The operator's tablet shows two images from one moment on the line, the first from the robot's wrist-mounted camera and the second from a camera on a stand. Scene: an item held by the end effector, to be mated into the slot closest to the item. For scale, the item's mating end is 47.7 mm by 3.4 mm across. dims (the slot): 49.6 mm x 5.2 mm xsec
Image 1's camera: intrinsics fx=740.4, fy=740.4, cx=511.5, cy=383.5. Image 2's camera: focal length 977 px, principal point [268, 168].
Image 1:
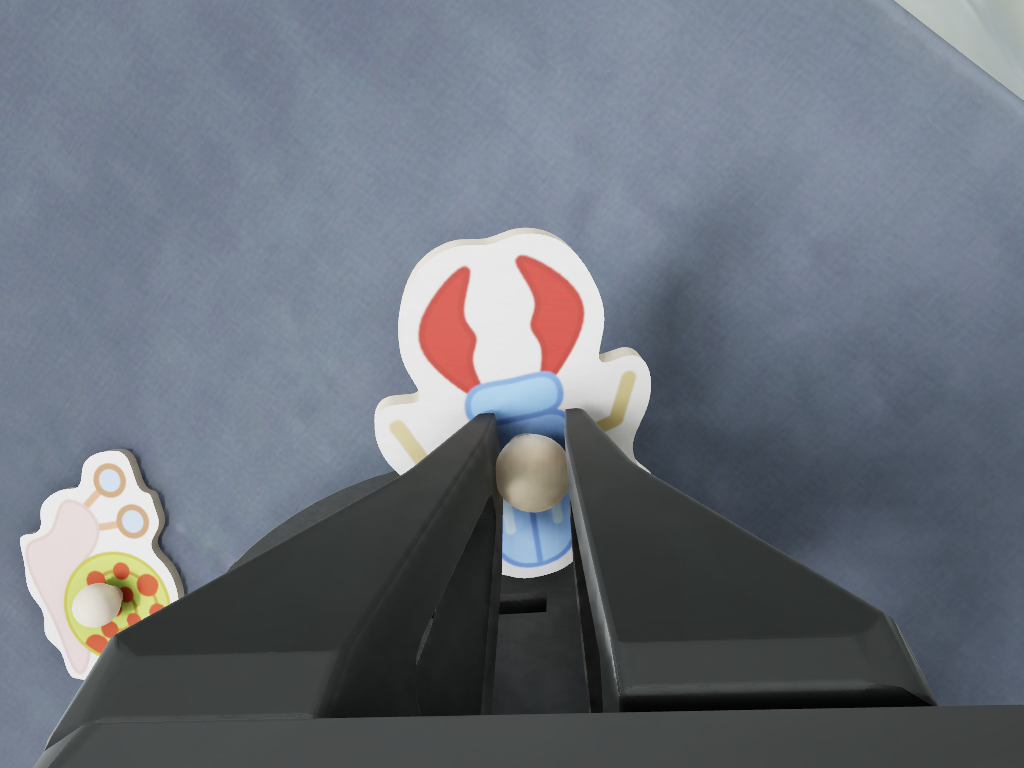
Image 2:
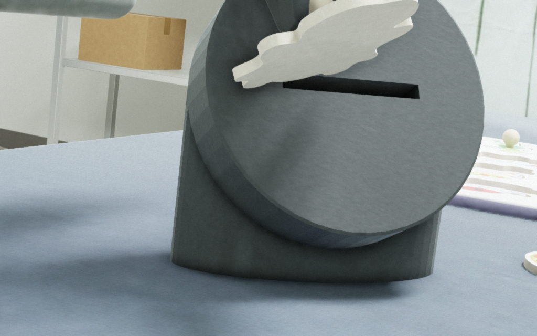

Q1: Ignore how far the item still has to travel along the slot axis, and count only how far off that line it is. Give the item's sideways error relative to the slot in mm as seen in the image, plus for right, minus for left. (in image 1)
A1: +24.0 mm
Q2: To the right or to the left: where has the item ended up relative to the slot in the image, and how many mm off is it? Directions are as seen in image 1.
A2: To the right, 24.0 mm
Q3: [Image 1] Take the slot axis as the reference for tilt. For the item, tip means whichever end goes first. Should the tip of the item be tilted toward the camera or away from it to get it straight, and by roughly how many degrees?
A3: Away from the camera, 2.0°
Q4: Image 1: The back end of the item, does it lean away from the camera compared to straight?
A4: Yes
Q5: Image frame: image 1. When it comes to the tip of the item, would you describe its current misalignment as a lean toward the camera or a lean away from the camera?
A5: Toward
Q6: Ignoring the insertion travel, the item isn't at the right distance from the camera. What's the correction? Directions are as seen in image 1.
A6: Move it farther from the camera.
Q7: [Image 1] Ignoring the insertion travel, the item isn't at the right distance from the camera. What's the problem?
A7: It's too close to the camera.
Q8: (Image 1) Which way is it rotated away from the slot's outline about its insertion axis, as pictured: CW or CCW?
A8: CCW
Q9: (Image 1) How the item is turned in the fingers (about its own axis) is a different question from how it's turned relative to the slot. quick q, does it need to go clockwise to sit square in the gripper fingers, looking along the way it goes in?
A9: yes
